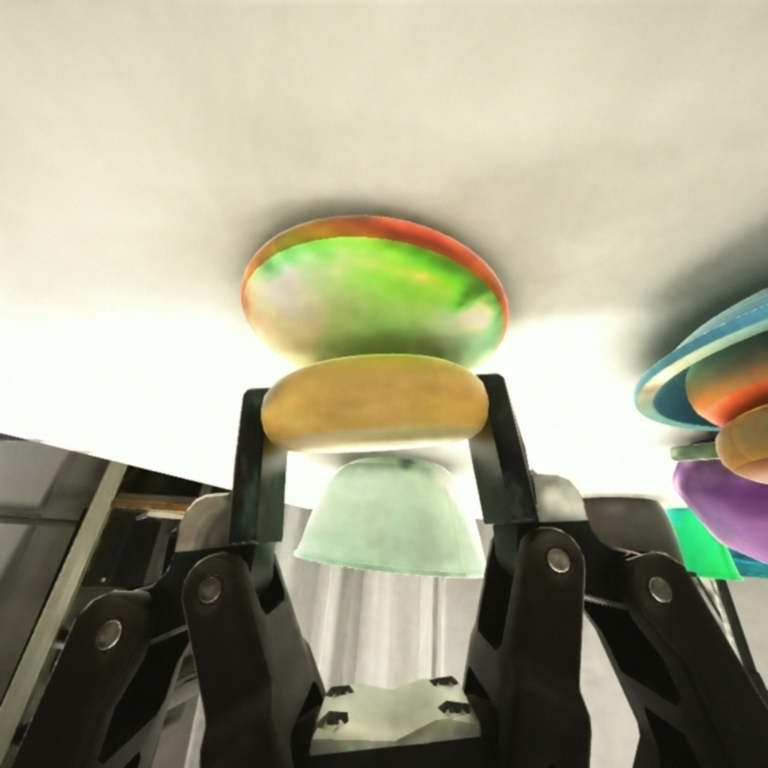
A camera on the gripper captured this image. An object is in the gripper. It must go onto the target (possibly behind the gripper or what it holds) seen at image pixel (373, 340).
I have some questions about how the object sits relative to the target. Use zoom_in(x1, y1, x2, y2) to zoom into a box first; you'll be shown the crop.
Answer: zoom_in(170, 80, 640, 550)
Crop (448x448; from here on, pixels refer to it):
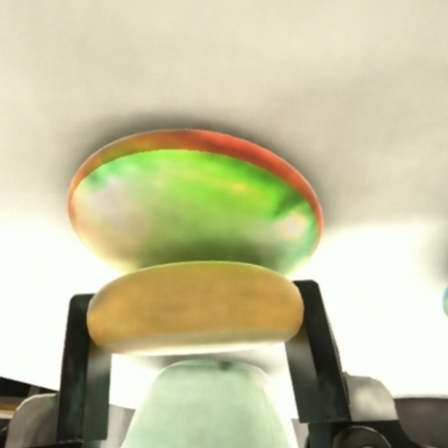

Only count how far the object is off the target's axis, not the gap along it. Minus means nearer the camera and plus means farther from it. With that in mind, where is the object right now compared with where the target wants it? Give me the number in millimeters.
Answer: +6.4 mm

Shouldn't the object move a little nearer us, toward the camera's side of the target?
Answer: Yes

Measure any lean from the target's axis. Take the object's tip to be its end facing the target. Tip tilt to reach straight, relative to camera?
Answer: 12° away from the camera.

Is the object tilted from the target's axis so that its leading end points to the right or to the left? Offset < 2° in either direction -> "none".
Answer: Left

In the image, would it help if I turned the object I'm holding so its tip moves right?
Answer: Yes
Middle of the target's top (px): (194, 248)
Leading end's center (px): (195, 287)
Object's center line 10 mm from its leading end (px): (197, 319)
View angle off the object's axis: 76°
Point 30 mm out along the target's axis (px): (185, 345)
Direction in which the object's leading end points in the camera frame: [-0.07, -0.97, 0.23]
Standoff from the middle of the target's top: 0.0100 m
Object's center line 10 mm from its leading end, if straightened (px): (193, 317)
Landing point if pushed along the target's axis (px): (198, 259)
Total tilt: 14°
